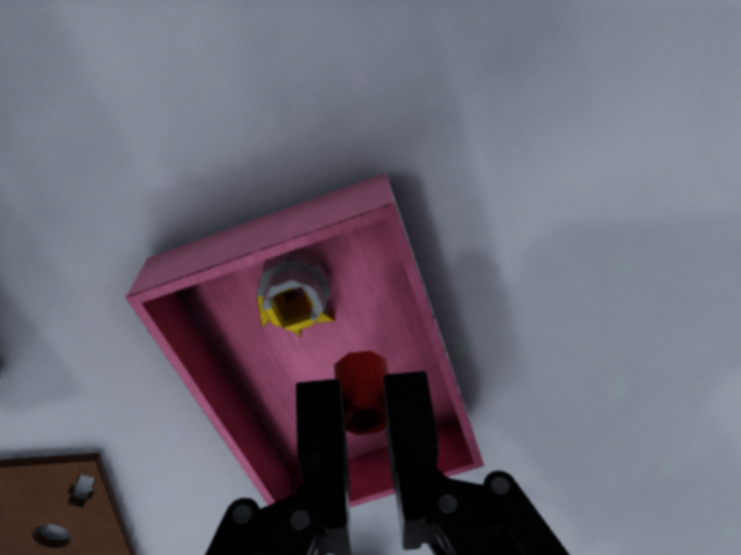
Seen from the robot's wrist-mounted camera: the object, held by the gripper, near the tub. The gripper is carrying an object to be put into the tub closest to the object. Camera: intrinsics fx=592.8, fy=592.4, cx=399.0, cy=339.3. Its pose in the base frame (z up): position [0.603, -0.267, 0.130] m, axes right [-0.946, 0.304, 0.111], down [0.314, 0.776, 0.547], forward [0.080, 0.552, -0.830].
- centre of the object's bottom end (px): (376, 374)
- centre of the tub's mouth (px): (329, 393)
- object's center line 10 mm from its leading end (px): (380, 410)
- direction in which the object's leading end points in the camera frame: [-0.12, -0.75, 0.65]
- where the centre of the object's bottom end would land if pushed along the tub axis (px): (367, 311)
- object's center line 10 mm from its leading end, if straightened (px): (379, 401)

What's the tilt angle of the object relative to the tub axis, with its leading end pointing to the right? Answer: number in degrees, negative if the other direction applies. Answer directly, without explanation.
-1

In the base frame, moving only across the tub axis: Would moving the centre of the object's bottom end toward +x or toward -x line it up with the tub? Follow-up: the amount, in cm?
+x, 2.03 cm

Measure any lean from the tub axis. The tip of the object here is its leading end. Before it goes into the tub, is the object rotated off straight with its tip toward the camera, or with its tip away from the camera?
It's rotated with its tip toward the camera.

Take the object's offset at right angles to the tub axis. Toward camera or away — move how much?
27.9 mm away from the camera.

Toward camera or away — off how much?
27.9 mm toward the camera.

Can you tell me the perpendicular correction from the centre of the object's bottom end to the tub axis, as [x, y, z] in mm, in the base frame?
[20.3, 22.9, 0.0]

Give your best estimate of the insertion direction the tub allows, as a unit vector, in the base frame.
[0.00, 0.00, -1.00]

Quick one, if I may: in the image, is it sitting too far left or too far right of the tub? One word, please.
right

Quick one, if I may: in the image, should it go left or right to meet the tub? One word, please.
left
